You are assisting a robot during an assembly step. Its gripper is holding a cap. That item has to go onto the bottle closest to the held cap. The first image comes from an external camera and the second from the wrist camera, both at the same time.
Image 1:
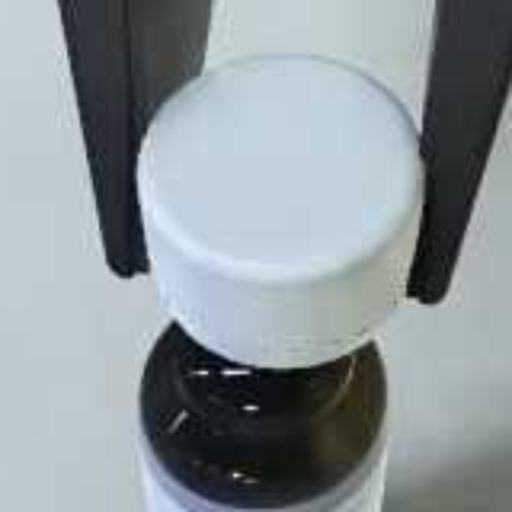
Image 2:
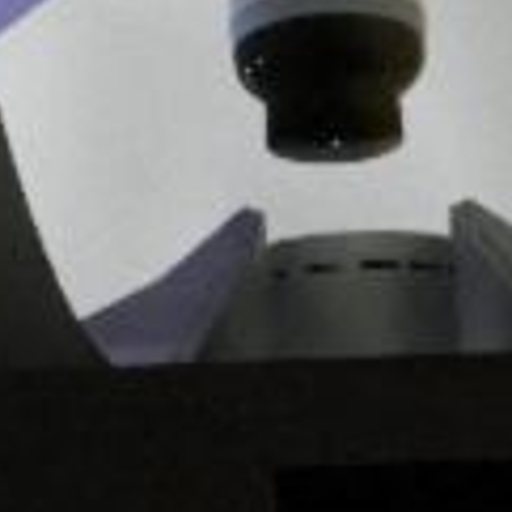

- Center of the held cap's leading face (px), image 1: [287, 254]
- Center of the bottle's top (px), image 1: [264, 327]
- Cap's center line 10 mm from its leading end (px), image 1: [282, 182]
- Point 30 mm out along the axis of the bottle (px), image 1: [260, 79]
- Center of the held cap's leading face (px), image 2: [359, 244]
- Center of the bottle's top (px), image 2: [335, 143]
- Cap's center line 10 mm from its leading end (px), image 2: [365, 348]
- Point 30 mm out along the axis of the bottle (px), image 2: [354, 450]
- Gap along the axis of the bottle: 10.8 mm
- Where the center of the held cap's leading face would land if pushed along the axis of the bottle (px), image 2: [352, 142]
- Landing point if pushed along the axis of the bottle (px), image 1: [286, 331]
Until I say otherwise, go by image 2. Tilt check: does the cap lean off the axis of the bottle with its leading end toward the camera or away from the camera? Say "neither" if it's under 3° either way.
Toward
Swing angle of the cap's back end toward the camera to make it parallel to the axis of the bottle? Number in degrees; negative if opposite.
6
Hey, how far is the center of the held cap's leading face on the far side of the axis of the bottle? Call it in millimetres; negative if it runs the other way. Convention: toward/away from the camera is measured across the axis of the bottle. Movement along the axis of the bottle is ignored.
0.2
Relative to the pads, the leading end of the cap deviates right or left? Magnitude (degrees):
0°
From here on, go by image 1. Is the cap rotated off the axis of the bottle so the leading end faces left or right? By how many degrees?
Right, 2°
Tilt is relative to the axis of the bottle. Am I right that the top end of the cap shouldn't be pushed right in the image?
No
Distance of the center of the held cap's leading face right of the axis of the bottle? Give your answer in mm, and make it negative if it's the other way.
2.0
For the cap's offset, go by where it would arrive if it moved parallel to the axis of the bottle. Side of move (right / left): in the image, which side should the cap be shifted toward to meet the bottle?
Left
